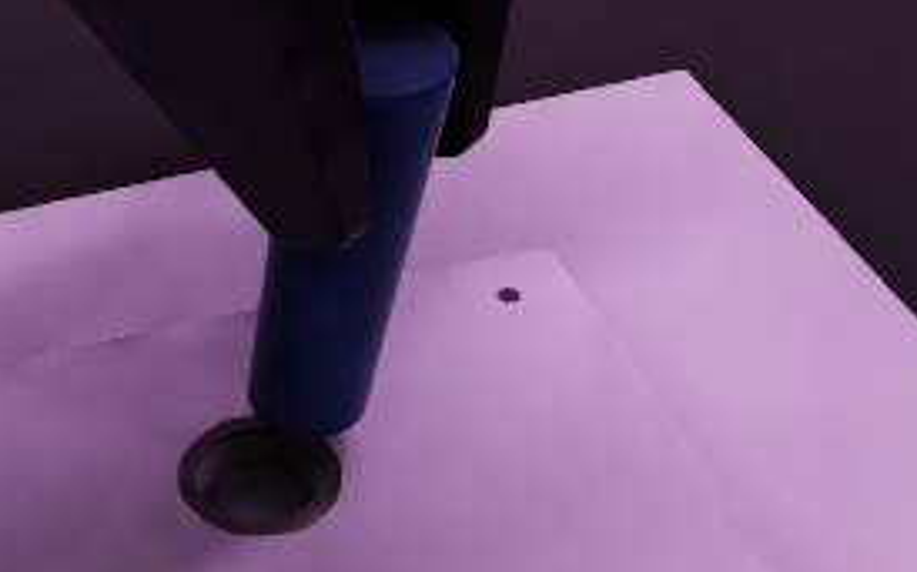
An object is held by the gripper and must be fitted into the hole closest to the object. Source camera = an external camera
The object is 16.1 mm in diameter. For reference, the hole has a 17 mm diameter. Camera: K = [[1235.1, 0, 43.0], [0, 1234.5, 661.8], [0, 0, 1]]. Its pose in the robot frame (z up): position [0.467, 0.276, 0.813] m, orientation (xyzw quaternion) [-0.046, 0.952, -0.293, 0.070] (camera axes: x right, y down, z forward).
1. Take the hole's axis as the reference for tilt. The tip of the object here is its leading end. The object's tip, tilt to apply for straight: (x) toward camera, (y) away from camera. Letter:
x

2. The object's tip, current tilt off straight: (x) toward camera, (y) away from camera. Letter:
y

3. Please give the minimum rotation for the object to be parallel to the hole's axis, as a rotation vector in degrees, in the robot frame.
[3, 4, 0]

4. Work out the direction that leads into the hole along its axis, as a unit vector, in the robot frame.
[0.00, 0.00, -1.00]

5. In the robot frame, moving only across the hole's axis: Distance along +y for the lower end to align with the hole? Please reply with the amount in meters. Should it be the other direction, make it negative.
0.0082

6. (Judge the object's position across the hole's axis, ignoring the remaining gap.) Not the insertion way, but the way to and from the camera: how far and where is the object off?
8.4 mm too far from the camera

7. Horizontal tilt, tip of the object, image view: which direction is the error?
Left

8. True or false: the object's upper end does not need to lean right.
true
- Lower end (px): [306, 395]
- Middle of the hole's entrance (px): [258, 473]
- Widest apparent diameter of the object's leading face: 122 px
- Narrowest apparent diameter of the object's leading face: 89 px
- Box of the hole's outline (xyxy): [195, 429, 323, 520]
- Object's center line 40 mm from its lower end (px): [360, 132]
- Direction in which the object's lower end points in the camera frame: [0.04, 0.51, 0.86]
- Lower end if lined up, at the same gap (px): [260, 439]
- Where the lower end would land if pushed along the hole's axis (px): [303, 430]
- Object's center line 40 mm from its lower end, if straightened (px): [332, 119]
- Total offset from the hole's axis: 0.0101 m
